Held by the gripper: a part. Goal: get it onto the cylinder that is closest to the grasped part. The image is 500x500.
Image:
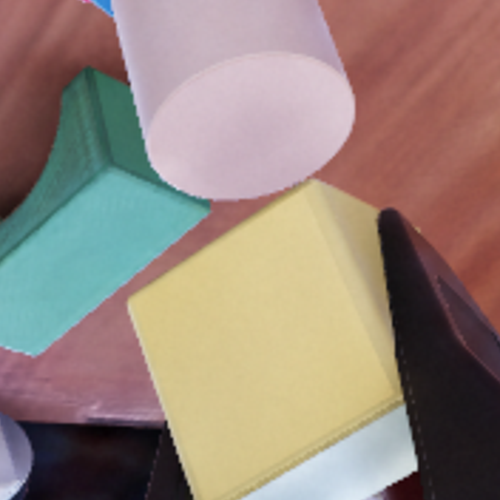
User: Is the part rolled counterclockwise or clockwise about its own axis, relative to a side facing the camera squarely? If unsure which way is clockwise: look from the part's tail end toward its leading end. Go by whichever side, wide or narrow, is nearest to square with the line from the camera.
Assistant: Counterclockwise

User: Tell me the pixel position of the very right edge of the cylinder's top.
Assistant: (356, 100)

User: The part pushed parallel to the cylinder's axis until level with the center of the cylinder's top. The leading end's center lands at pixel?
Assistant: (244, 144)

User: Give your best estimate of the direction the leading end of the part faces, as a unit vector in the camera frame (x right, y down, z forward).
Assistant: [-0.39, -0.82, 0.42]

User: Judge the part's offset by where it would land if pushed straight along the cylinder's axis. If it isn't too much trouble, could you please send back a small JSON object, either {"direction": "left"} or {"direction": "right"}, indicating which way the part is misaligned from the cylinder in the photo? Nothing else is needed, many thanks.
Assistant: {"direction": "left"}

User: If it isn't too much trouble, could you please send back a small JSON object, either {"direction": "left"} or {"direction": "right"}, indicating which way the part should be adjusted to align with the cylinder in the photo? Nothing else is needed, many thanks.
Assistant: {"direction": "right"}

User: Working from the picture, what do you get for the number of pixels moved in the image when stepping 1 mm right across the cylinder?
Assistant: 7.5

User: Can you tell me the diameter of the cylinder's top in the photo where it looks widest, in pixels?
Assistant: 214 px

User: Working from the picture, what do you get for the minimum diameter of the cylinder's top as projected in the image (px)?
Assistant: 137 px

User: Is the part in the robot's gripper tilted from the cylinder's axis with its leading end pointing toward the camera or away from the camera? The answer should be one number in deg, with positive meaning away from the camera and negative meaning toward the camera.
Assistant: -11

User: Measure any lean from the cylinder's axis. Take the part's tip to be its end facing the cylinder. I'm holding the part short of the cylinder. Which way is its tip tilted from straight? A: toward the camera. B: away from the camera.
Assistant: A

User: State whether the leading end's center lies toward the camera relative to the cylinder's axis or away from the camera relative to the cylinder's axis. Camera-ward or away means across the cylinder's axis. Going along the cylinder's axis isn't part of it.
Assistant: Away

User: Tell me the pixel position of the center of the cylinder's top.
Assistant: (253, 132)

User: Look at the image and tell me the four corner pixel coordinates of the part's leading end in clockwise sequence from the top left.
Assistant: (118, 298), (310, 171), (423, 225), (254, 331)

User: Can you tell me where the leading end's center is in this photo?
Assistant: (279, 259)

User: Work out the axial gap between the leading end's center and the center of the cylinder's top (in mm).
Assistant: 19.7 mm

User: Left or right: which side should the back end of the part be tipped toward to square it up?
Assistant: Left

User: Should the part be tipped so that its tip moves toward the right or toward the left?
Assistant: Its tip should move toward the right.
